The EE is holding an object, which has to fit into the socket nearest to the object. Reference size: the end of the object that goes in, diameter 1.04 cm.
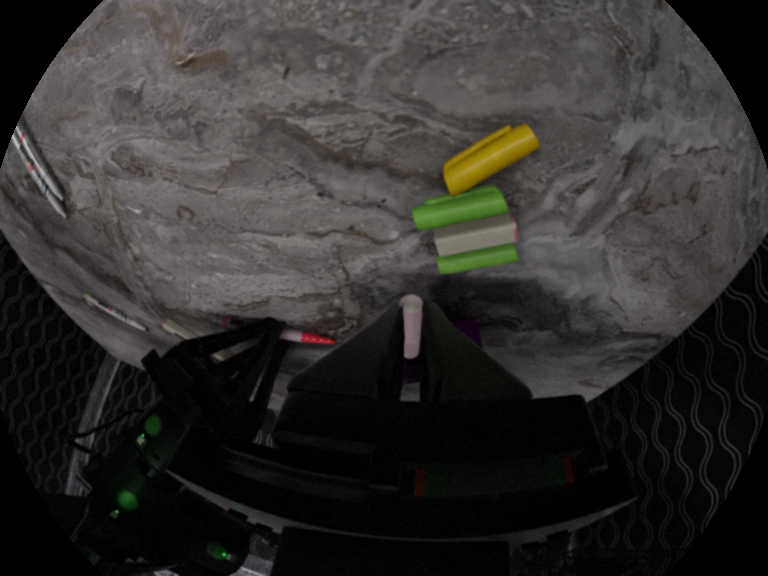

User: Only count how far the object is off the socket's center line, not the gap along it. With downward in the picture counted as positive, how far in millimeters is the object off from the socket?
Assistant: -2.3 mm
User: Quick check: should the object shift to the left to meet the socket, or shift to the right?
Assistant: It should shift to the right.
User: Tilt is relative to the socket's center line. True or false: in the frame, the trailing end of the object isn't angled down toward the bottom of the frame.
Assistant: True
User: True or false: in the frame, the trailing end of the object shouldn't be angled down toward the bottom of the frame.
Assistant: False
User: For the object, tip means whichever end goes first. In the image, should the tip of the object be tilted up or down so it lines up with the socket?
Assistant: up
